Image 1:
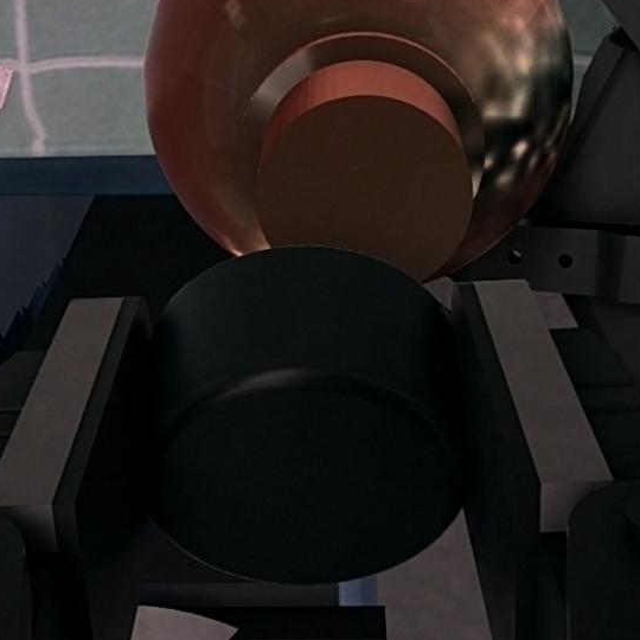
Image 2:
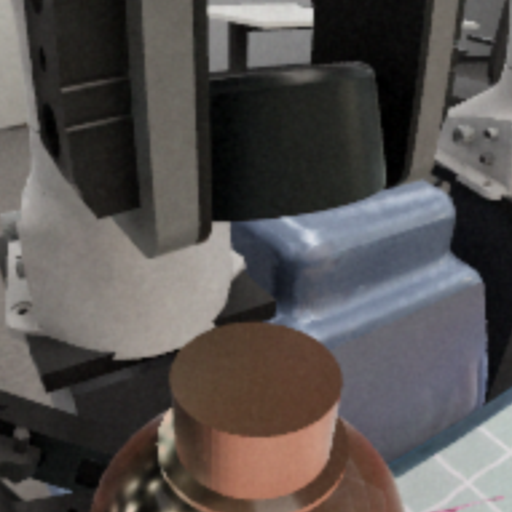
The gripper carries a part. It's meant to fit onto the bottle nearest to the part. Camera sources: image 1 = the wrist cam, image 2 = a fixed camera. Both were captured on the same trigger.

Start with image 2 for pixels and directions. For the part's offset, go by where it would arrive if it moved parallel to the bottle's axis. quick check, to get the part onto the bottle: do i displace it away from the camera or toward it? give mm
toward the camera, 10 mm
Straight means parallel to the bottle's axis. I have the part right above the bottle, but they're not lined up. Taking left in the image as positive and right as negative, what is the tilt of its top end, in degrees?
9°
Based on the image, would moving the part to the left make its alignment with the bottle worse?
No
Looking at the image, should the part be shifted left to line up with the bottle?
Yes
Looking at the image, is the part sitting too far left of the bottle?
No
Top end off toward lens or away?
away
